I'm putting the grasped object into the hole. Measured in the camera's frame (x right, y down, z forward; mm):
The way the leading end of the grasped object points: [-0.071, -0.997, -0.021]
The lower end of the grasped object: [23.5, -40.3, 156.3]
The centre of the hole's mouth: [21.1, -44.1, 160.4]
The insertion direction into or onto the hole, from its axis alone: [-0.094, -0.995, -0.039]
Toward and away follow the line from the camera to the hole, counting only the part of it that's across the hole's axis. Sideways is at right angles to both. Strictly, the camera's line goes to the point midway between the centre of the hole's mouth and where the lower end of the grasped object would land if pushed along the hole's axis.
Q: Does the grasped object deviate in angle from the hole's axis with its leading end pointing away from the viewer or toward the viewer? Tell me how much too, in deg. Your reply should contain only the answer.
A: 1° away

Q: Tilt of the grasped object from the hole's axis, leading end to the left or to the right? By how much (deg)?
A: 1° right

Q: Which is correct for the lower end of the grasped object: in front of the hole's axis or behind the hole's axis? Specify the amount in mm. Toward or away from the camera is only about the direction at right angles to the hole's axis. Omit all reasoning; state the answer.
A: 3.8 mm in front

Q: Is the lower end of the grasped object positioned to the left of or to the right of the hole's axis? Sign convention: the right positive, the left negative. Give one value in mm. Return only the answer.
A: 2.7
